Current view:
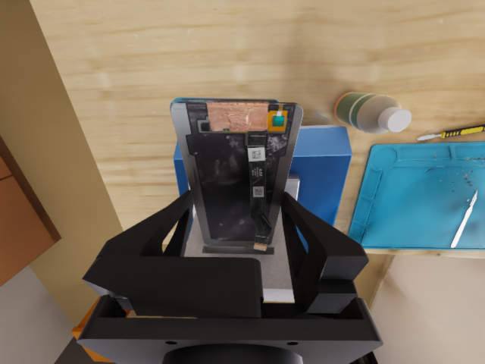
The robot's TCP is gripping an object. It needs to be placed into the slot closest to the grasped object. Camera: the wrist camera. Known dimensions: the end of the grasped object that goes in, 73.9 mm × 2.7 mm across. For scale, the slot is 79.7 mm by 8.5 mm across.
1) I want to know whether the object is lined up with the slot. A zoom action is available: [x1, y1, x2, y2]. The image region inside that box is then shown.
[160, 70, 370, 280]
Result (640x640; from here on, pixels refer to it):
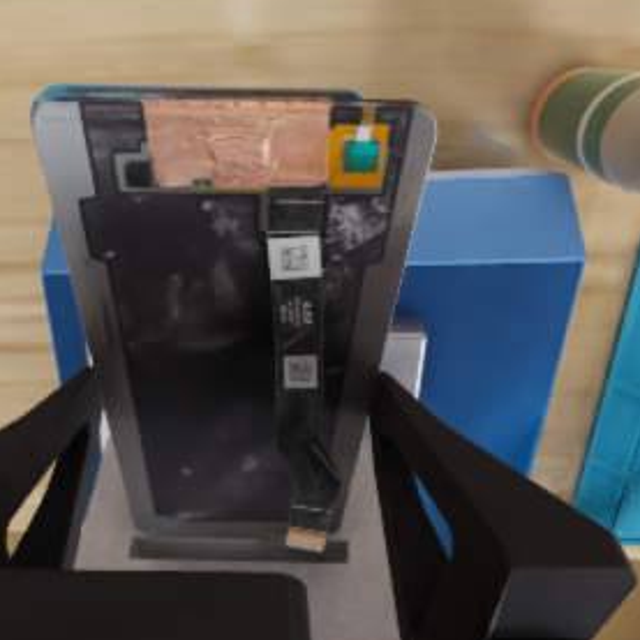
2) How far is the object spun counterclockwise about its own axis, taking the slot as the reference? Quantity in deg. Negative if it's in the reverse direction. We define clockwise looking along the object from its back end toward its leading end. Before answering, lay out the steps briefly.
Across its leading end, its midline runs from (141, 530) to (331, 533)
Matched to the slot, that would run from (142, 526) to (331, 536)
So it's rolled about 2° counterclockwise
=> 2
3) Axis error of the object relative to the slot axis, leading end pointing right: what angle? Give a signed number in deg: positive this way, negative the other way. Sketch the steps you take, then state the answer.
Leading end at (236, 531)
50 mm back along its center line: (236, 451)
If it were straight, that would be at (224, 451)
The difference has a component of 12.1 px right
At about 3.3 px/mm, that's 12.1 / 3.3 = 3.7 mm
Its back end leans asin(3.7 / 50) = 4° that way, so its leading end points left
=> -4
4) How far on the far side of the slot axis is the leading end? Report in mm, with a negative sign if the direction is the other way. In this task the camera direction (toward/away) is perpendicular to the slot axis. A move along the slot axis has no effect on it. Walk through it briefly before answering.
Leading end at (236, 531), slot at (237, 550)
Gap along the axis ≈ 4.7 mm
Pushed straight in, it lands at (237, 538)
Its miss has a component of 12.0 px to the far side
Scale that way ≈ 2.57 px/mm
Offset = 12.0 / 2.57 = 4.7 mm
=> 4.7
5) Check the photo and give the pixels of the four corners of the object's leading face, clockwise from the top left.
(142, 527), (330, 529), (331, 536), (141, 533)
